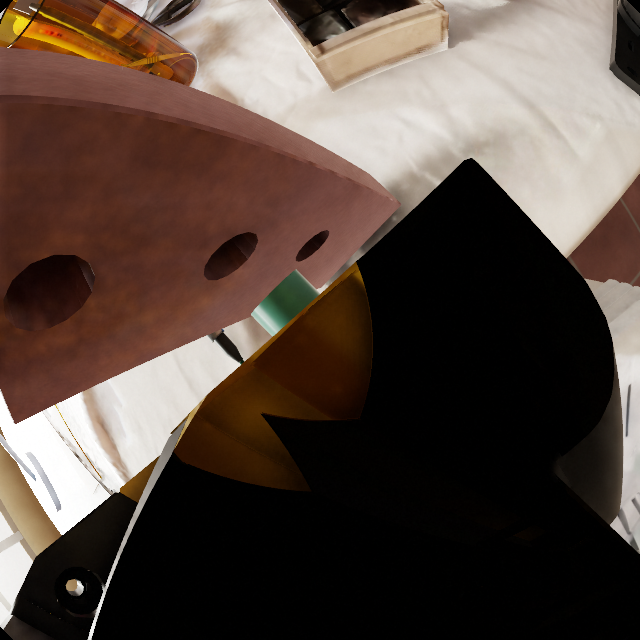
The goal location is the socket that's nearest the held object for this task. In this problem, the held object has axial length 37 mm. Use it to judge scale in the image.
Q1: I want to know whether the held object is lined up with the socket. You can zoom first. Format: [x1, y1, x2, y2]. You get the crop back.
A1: [150, 190, 330, 370]
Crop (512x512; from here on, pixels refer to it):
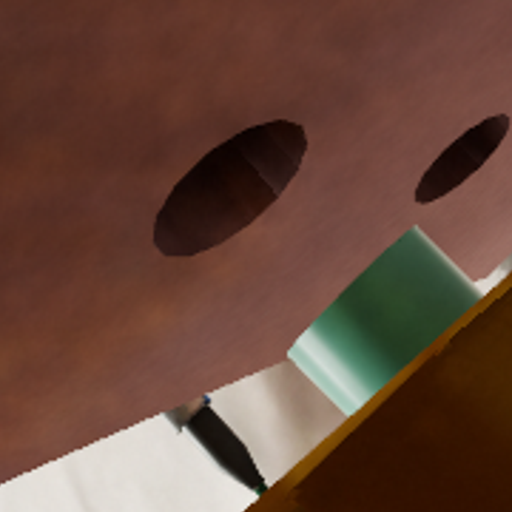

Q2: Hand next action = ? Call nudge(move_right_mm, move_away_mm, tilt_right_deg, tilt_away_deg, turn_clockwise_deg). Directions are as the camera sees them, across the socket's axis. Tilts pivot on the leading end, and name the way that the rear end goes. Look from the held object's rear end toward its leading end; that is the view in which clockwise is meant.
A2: nudge(-2.3, 2.5, -4, -11, 0)
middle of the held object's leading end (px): (348, 288)
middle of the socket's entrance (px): (231, 191)
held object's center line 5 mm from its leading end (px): (390, 331)
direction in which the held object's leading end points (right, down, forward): [-0.70, -0.71, -0.09]
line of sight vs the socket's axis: 65°
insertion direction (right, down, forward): [-0.66, -0.75, 0.10]
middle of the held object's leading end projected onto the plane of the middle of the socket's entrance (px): (243, 165)
